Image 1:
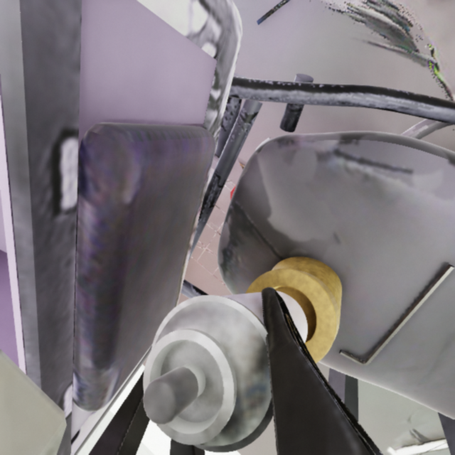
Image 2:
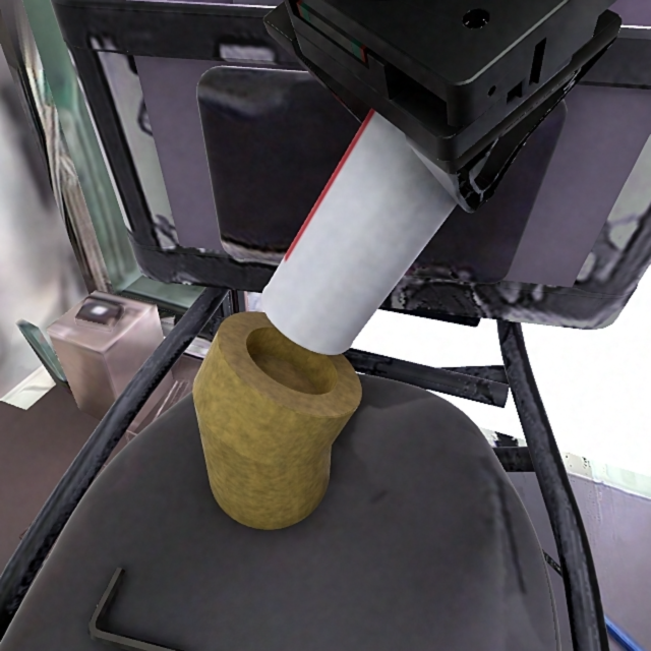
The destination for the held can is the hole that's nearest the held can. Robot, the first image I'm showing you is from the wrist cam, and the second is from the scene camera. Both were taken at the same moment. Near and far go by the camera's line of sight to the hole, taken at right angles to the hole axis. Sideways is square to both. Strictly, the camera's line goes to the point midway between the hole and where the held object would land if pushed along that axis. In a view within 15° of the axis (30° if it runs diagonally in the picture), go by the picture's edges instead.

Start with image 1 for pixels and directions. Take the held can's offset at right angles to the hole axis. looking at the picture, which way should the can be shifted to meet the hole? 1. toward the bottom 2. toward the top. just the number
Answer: 2
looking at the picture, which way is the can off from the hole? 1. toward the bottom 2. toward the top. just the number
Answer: 1
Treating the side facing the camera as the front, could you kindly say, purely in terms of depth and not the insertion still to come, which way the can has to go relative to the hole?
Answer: Toward the front
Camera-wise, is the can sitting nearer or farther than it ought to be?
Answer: farther
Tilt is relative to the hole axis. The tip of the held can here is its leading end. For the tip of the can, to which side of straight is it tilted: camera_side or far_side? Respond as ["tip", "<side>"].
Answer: ["tip", "far_side"]
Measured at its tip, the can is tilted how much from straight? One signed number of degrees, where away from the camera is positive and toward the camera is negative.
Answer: +5°
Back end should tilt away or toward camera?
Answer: away
